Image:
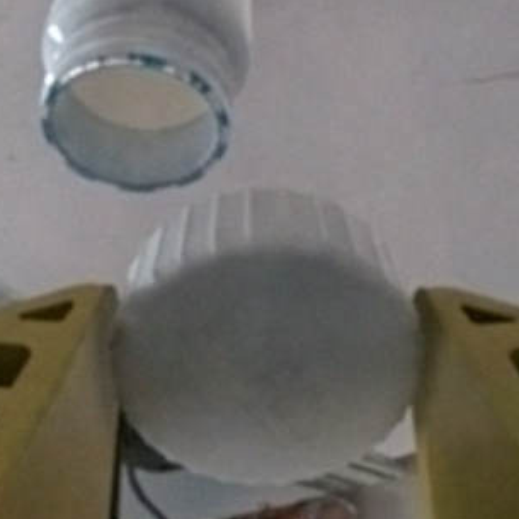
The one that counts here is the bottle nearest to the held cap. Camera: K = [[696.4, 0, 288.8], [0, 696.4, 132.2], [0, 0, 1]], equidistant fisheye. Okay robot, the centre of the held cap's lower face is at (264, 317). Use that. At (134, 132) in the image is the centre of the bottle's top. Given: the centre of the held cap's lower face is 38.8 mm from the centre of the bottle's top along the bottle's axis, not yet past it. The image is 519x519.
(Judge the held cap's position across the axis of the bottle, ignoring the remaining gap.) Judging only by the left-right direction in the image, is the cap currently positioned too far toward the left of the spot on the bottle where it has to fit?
No

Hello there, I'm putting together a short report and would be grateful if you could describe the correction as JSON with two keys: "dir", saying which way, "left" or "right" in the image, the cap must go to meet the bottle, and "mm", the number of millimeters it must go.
{"dir": "left", "mm": 22.9}

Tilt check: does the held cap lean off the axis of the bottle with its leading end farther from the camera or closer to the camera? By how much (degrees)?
27 deg farther

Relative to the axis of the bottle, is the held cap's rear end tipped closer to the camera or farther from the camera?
Closer

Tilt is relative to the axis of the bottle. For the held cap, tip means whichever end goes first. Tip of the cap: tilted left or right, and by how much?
Right by 3°

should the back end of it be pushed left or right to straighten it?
right

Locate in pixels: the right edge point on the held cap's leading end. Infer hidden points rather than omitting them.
(403, 323)

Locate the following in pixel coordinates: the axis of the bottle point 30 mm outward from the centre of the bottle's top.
(115, 268)

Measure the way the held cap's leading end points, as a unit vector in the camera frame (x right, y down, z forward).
[-0.06, -0.31, 0.95]

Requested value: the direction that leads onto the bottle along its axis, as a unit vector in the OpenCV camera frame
[-0.05, -0.71, 0.70]

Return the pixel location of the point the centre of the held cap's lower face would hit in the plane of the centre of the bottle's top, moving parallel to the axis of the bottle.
(259, 130)

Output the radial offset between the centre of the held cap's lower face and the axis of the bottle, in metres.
0.0231
